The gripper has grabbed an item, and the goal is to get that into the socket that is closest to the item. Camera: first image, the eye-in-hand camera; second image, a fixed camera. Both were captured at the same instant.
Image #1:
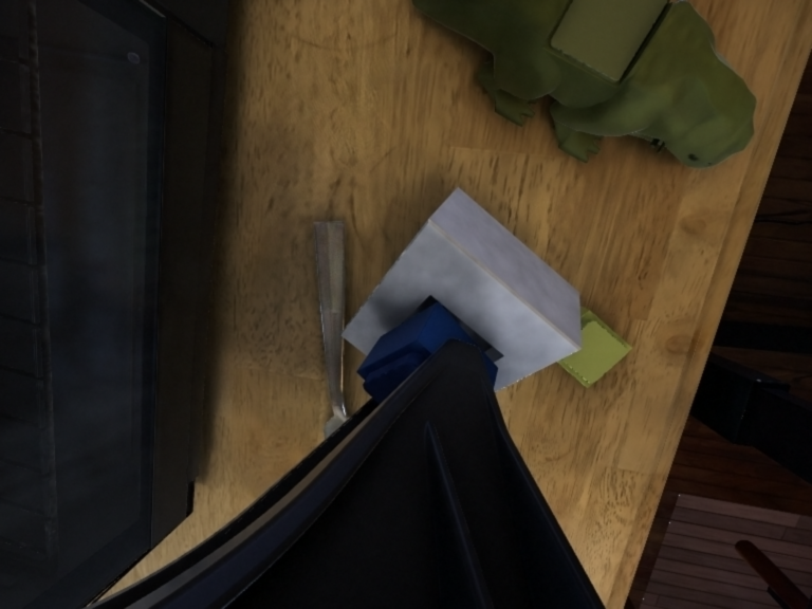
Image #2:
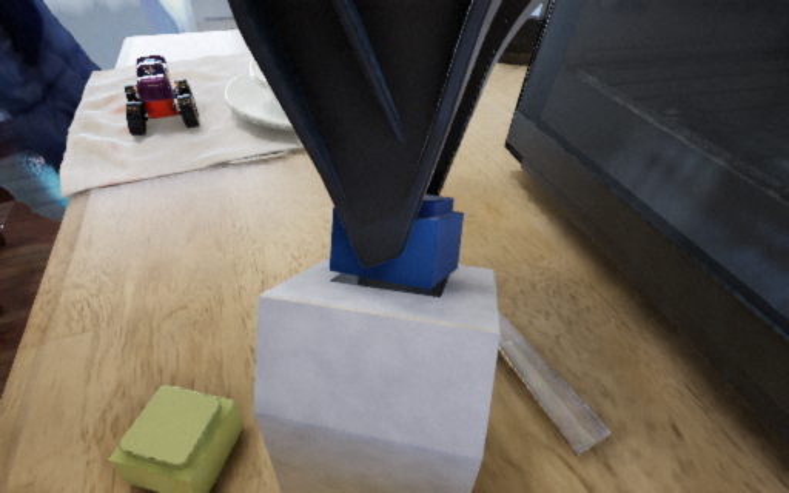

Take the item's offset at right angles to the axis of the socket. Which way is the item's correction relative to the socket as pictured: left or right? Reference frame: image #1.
Right

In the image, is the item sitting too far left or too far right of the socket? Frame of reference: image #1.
Left

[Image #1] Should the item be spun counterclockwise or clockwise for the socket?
Counterclockwise

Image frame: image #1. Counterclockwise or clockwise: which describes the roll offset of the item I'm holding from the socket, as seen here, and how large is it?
Clockwise, 10.3°.
